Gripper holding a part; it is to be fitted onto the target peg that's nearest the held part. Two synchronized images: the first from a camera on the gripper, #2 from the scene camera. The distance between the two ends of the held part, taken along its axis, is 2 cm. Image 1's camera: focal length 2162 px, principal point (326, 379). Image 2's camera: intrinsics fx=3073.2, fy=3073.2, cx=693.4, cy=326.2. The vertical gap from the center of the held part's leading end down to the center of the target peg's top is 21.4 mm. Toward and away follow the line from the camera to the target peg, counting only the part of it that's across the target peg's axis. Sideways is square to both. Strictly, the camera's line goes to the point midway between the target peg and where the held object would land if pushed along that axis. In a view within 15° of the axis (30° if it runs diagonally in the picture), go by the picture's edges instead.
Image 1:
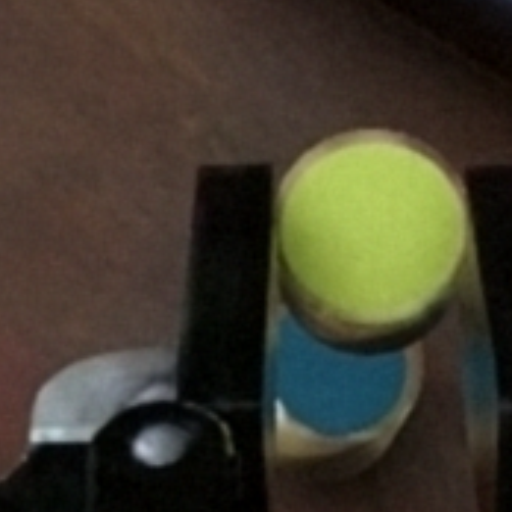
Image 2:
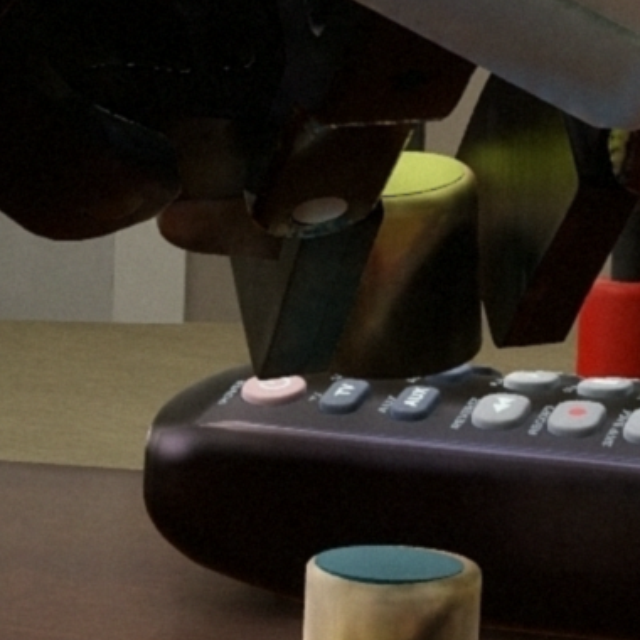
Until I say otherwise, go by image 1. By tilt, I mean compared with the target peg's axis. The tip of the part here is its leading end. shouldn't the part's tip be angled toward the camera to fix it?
yes

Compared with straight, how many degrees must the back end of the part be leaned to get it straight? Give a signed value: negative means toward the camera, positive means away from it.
+12°

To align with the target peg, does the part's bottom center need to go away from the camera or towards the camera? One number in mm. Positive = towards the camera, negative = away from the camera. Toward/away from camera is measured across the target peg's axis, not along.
2.0

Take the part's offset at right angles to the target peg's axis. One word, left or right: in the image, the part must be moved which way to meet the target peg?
right

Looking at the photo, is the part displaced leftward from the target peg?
Yes

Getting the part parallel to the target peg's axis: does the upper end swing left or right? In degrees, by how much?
right, 3°
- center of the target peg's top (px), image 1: (343, 357)
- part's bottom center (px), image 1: (367, 266)
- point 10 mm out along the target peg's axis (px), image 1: (356, 326)
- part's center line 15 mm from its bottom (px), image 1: (371, 234)
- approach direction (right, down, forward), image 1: [-0.13, 0.31, 0.94]
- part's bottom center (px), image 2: (393, 352)
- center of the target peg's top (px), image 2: (394, 560)
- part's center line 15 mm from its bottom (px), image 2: (387, 214)
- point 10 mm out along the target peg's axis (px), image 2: (399, 465)
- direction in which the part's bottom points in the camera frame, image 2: [0.01, 0.94, 0.33]
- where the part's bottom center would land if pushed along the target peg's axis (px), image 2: (383, 555)
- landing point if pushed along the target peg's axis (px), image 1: (338, 336)
